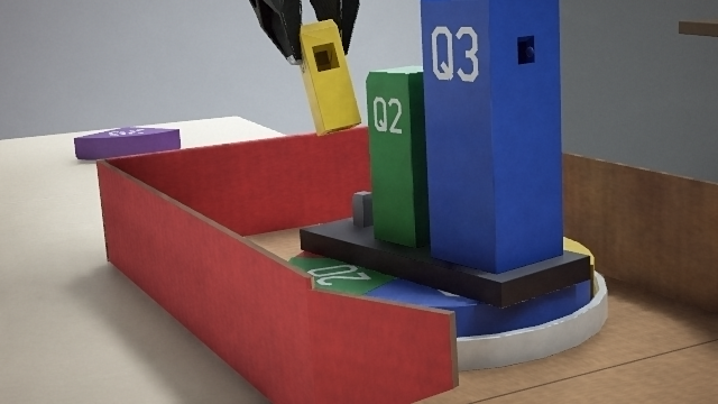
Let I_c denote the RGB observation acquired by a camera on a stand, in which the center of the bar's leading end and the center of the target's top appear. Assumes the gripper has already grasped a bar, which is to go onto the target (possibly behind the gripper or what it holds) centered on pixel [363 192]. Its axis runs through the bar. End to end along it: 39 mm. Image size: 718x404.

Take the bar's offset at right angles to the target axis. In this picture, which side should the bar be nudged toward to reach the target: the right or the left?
It should be nudged toward the right.

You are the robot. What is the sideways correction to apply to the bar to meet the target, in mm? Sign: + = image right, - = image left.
+7.3 mm

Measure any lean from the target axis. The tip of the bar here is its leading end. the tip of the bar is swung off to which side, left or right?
right

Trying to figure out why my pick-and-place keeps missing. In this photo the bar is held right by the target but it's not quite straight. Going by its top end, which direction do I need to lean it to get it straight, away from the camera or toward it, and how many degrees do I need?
Toward the camera, 13°

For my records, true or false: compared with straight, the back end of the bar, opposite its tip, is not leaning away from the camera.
False
